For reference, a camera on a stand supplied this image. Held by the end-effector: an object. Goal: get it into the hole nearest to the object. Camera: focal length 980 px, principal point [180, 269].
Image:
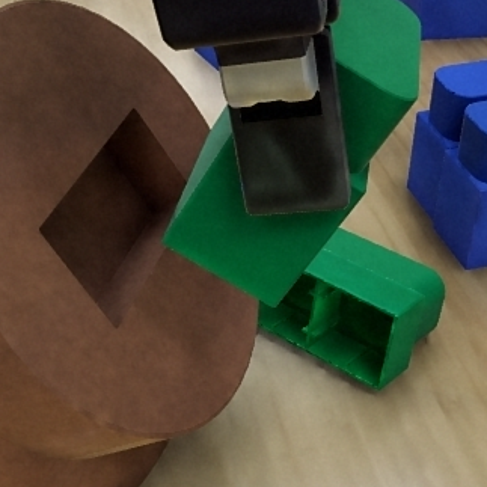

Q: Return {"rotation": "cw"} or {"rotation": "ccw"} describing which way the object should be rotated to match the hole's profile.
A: {"rotation": "cw"}

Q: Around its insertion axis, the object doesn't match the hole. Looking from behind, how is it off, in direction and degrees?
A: Counter-clockwise by 2°

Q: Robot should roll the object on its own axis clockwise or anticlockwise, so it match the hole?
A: clockwise

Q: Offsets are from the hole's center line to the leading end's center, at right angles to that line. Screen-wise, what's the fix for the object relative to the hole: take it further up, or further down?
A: Take it further up on the screen.

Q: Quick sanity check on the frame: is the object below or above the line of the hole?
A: Below

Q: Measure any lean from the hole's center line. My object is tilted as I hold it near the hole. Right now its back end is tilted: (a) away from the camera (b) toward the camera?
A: b

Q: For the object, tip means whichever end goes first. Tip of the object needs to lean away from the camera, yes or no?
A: No

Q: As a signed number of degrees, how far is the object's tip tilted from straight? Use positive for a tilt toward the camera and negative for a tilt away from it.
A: -3°

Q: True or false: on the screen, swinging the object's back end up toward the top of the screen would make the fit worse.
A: True

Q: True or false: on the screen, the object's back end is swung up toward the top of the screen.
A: True

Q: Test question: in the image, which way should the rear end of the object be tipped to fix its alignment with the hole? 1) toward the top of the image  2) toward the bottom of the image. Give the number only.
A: 2
